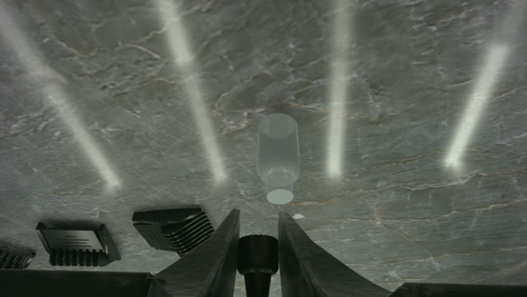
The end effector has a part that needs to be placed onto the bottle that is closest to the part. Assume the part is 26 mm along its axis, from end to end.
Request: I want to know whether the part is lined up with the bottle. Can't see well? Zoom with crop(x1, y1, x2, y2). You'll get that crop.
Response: crop(150, 77, 370, 297)
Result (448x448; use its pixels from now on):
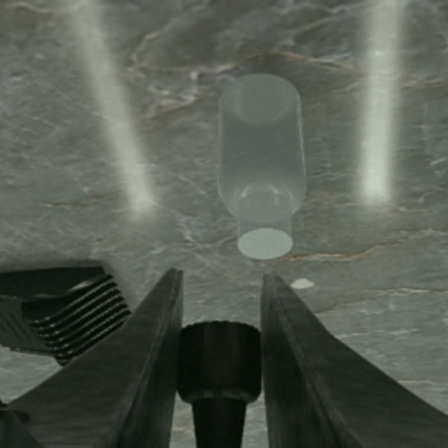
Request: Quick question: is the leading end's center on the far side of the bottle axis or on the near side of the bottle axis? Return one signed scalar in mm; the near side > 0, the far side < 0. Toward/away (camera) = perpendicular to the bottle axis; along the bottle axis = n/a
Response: 5.7
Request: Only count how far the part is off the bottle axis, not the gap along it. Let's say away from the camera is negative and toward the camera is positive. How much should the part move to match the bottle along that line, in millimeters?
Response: -5.7 mm
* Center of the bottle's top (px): (264,244)
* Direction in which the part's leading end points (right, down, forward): [0.00, -0.86, 0.50]
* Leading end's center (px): (219,332)
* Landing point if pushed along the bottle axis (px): (220,229)
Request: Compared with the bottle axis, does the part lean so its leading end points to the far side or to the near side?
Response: Near side
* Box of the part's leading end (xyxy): [178, 320, 260, 344]
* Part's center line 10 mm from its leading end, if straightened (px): (219,384)
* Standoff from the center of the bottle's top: 23.4 mm
